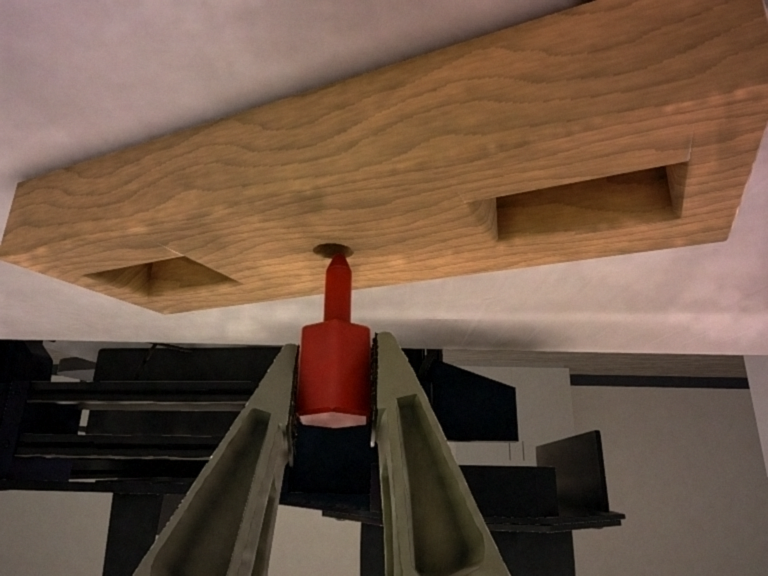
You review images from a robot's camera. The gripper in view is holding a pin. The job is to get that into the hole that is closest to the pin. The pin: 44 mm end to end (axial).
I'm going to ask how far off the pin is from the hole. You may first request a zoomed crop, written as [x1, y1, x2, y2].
[250, 200, 400, 350]
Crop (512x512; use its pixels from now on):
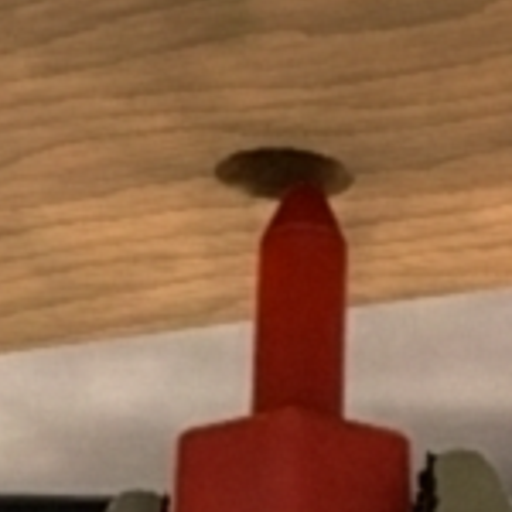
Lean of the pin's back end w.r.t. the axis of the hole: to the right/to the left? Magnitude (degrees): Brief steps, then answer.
Leading end at [305, 190]
20 mm back along its center line: [297, 426]
If it were straight, that would be at [292, 436]
The difference has a component of 3.8 px to the right
At about 13.42 px/mm, that's 3.8 / 13.42 = 0.3 mm
Its back end leans asin(0.3 / 20) = 1° that way, so its leading end points to the left
So: 1° right
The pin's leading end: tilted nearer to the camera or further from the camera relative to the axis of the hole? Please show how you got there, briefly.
If it were straight, the pin would be seen about 68° from end-on
It's seen about 61° from end-on
Its back end leans 68 - 61 = 7° nearer to the camera, so its leading end points further from the camera
So: further
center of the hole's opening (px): [285, 175]
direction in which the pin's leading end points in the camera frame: [-0.01, -0.90, 0.44]
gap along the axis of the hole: 1.2 mm
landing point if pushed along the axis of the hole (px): [306, 176]
